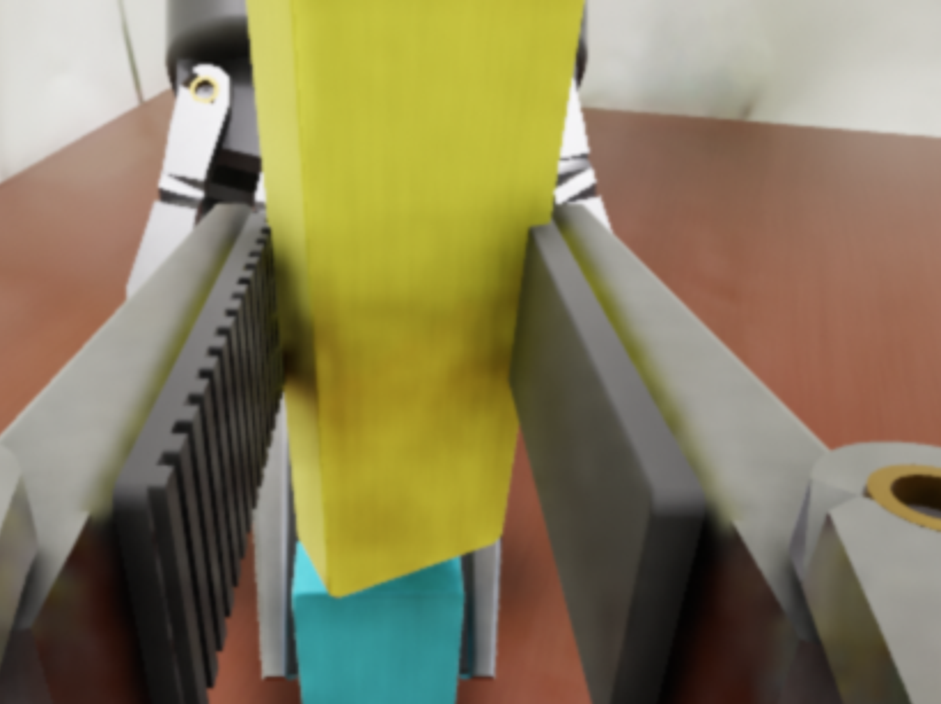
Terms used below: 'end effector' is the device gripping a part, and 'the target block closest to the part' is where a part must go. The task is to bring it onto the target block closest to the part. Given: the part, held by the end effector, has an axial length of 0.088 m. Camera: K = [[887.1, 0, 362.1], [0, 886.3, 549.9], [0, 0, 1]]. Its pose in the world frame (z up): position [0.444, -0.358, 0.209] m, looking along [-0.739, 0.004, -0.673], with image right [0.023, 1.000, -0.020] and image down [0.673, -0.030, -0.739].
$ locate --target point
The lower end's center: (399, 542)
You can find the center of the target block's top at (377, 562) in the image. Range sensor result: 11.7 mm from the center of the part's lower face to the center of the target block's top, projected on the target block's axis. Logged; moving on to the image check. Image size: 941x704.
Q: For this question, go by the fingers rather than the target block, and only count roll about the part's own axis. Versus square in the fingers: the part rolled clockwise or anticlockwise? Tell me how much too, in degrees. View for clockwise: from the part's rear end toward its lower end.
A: anticlockwise, 25°
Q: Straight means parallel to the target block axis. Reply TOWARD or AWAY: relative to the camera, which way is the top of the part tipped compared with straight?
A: TOWARD
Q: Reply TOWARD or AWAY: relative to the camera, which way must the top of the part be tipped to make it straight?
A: AWAY
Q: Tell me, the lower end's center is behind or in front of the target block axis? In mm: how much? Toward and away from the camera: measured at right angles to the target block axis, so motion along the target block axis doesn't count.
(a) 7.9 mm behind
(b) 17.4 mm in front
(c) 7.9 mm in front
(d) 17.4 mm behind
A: c
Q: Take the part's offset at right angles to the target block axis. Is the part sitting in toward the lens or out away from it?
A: in
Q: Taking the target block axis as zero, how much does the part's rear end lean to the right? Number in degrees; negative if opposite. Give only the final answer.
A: 1
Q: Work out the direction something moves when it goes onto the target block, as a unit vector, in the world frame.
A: [0.00, 0.00, -1.00]
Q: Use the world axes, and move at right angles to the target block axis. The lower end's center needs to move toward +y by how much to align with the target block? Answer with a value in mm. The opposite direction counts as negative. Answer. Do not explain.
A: -3.3
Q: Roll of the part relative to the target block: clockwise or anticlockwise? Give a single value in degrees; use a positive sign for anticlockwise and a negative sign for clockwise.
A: 24
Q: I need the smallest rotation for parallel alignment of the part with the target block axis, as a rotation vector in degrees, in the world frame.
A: [0, -6, 0]
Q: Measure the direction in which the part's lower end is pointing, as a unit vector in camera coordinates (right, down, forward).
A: [0.01, 0.67, 0.74]
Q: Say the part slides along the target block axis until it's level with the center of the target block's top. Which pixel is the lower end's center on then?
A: (399, 596)
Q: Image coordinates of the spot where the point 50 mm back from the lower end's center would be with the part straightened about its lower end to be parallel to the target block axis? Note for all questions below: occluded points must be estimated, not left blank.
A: (403, 218)
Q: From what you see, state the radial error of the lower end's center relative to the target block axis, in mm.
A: 8.7 mm
